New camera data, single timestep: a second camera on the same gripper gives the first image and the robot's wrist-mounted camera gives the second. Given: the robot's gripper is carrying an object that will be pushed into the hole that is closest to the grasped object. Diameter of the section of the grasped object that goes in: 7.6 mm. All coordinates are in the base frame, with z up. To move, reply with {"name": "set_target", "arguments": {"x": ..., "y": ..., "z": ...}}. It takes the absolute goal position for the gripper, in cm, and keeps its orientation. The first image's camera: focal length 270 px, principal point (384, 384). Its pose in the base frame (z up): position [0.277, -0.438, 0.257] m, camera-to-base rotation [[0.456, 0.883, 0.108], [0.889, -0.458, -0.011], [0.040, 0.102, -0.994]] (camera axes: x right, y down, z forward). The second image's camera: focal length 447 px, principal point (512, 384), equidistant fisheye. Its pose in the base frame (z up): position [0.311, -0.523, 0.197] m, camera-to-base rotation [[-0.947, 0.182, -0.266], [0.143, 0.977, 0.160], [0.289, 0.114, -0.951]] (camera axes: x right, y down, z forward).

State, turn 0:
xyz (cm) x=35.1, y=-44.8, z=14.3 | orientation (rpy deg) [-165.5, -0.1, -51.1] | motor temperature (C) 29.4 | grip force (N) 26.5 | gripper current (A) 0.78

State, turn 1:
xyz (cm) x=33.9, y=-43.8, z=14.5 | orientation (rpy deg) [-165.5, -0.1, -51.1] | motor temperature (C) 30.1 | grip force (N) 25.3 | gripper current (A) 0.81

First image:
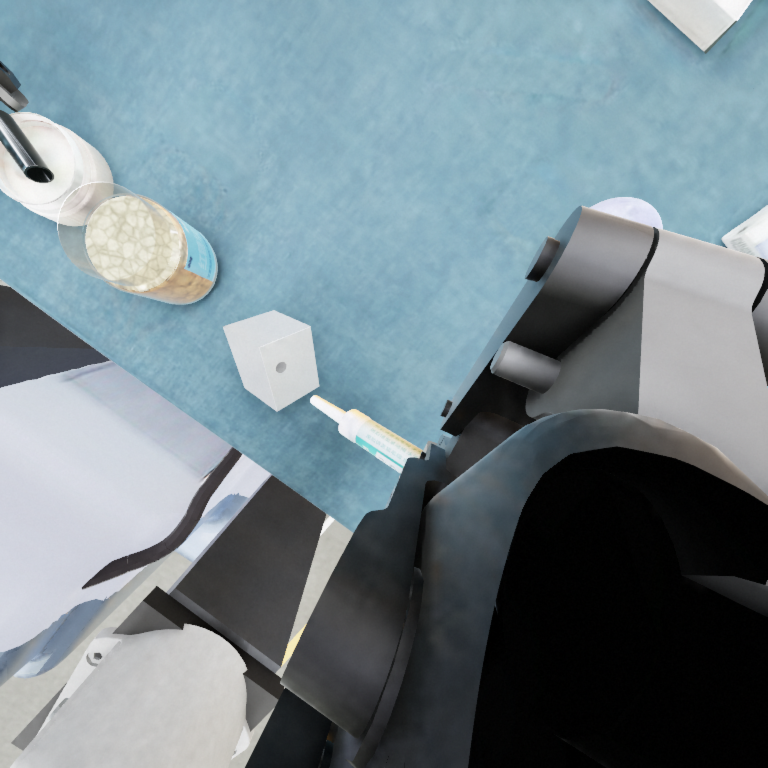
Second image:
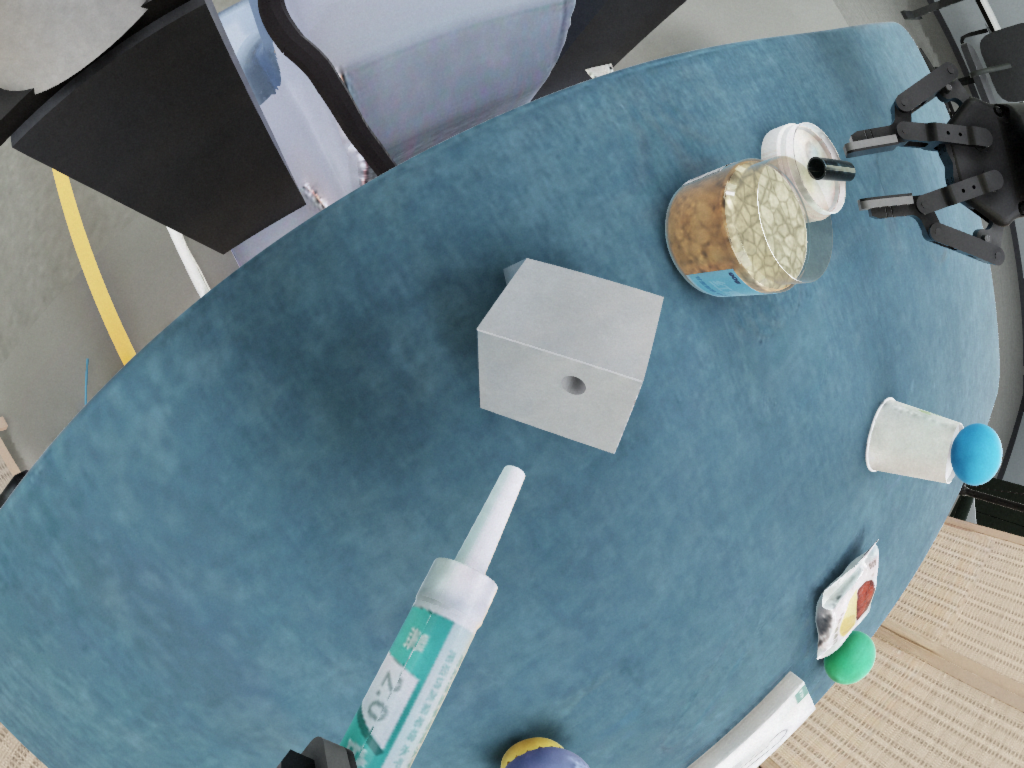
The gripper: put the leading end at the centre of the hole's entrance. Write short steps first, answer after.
Now at x=33.9, y=-43.8, z=14.5
Move by x=-2.9, y=-1.5, z=-2.2
x: 33.9 - 2.9 = 31.0
y: -43.8 - 1.5 = -45.3
z: 14.5 - 2.2 = 12.3
Answer: {"name": "set_target", "arguments": {"x": 31.0, "y": -45.3, "z": 12.3}}
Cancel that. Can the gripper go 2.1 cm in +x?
{"name": "set_target", "arguments": {"x": 36.0, "y": -43.8, "z": 14.5}}
